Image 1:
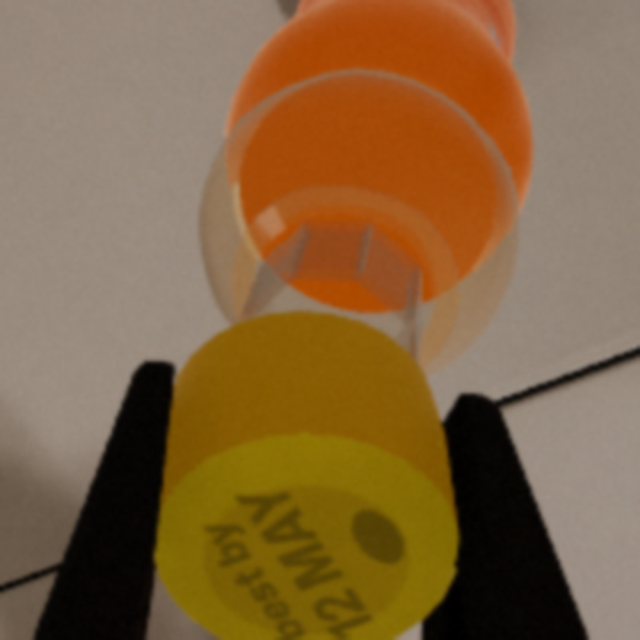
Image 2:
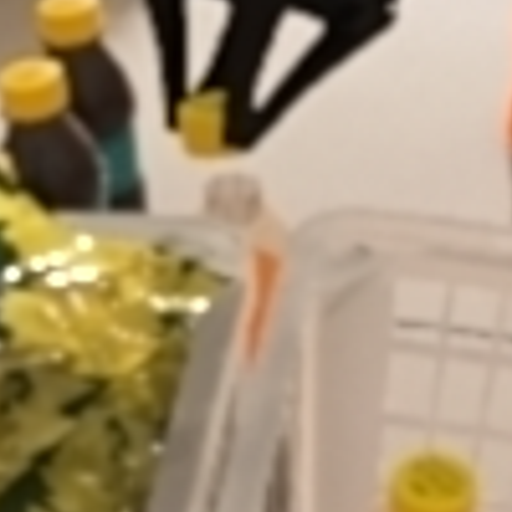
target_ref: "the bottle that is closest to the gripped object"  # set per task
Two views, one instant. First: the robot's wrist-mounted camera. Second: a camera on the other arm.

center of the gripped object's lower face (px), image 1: (300, 420)
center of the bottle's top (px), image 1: (328, 349)
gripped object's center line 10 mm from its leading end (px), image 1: (303, 490)
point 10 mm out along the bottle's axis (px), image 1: (318, 390)
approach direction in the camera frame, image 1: [0.21, -0.32, 0.93]
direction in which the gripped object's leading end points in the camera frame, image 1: [0.04, -0.45, 0.89]
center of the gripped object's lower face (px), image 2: (220, 146)
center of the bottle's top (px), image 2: (232, 187)
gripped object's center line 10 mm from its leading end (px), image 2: (218, 124)
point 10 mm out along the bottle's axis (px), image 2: (231, 168)
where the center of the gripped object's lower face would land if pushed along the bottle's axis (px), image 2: (223, 193)
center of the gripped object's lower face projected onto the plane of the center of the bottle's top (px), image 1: (329, 308)

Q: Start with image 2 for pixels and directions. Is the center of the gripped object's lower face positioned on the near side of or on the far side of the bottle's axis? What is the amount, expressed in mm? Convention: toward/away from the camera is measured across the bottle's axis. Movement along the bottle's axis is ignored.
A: 4 mm to the near side

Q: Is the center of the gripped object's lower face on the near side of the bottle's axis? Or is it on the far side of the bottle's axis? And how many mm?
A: 4 mm to the near side

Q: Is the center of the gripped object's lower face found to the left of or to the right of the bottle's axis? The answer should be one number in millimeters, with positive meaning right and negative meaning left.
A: -4

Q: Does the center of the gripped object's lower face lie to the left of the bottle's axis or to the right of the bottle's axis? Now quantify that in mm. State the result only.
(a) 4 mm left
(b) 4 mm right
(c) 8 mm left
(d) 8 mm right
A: a

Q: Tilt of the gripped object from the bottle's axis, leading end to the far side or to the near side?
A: near side

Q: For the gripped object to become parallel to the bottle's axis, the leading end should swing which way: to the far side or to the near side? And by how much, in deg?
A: 12° to the far side
